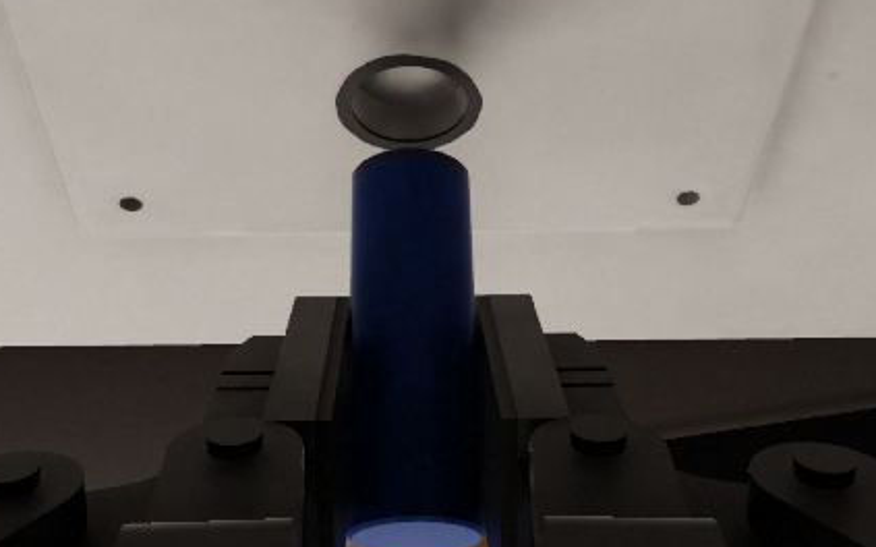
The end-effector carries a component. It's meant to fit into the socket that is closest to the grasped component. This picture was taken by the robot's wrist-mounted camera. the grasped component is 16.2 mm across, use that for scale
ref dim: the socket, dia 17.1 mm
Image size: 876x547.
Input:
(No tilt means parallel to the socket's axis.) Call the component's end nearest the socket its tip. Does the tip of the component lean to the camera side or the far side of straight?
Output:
It leans to the camera side, by 8°.
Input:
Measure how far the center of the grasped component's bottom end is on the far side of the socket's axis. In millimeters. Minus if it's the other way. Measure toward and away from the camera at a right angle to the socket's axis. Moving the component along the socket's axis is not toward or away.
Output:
-3.1
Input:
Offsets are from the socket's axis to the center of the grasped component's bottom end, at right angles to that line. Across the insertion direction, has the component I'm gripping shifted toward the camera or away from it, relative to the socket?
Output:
It has shifted toward the camera.
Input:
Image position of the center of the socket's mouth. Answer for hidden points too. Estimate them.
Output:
(409, 105)
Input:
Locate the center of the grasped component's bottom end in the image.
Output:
(410, 176)
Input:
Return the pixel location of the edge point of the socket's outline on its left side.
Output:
(350, 106)
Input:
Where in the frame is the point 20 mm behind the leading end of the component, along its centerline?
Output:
(412, 310)
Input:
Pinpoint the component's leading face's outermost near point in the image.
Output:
(409, 145)
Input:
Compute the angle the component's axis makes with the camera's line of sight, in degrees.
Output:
60
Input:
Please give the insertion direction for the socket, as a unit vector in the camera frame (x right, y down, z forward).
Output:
[-0.01, -0.75, 0.66]
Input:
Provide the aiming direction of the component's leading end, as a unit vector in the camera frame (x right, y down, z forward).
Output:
[-0.01, -0.83, 0.55]
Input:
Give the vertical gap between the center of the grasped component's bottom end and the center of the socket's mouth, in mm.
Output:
15.6
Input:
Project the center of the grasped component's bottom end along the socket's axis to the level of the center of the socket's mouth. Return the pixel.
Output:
(409, 92)
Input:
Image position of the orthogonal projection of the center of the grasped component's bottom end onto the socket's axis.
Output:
(410, 189)
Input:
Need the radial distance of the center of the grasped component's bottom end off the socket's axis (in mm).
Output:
3.1
